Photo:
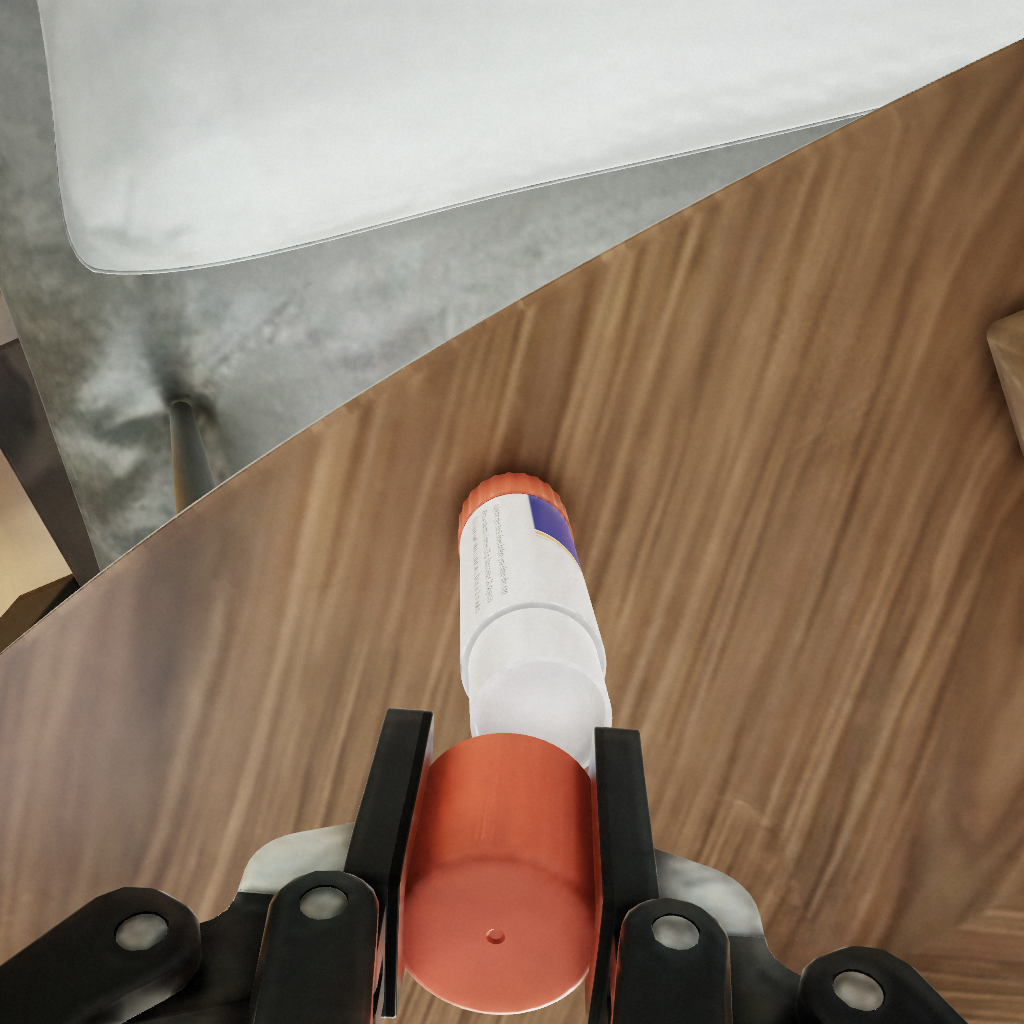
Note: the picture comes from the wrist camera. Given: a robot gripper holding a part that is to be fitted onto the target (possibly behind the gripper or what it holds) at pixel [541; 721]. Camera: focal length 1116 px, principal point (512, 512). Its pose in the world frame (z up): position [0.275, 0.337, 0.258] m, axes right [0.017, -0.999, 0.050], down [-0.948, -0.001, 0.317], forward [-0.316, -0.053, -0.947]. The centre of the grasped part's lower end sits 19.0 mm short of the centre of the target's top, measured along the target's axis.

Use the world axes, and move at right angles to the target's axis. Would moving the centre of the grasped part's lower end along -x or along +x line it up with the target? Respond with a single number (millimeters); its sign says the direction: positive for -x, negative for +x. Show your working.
Move right ≈ 6.6 mm, along [0.12, -0.99, 0.00]
Move farther from the camera ≈ -3.2 mm, along [-0.99, -0.12, 0.00]
x: 6.6 × 0.12 + -3.2 × -0.99 = 4.0 mm
Final answer: -4.0
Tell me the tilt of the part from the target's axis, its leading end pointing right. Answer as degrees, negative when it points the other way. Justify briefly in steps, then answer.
Leading end at (507, 810)
20 mm back along its center line: (498, 904)
If it were straight, that would be at (515, 898)
The difference has a component of 17.1 px left
At about 7.74 px/mm, that's 17.1 / 7.74 = 2.2 mm
Its tail end leans asin(2.2 / 20) = 6° that way, so its leading end points right
Final answer: 6
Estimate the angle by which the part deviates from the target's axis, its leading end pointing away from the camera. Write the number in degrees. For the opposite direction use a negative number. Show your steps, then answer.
If it were straight, the part would be seen about 34° from end-on
It's seen about 37° from end-on
Its tail end leans 37 - 34 = 3° farther from the camera, so its leading end points closer to the camera
Final answer: -3
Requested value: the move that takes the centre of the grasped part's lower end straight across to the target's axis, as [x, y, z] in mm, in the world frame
[3.9, -6.2, 0.0]
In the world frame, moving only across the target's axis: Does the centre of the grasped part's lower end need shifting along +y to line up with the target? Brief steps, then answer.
Move right ≈ 6.6 mm, along [0.12, -0.99, 0.00]
Move farther from the camera ≈ -3.2 mm, along [-0.99, -0.12, 0.00]
y: 6.6 × -0.99 + -3.2 × -0.12 = -6.1 mm
Final answer: no
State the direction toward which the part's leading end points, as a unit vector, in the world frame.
[0.05, -0.10, -0.99]
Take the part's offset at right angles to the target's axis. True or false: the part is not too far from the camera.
False
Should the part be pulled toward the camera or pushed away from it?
pulled
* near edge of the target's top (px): (534, 656)
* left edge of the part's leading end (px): (417, 814)
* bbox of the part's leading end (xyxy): [417, 731, 599, 883]
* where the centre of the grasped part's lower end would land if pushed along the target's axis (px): (502, 743)
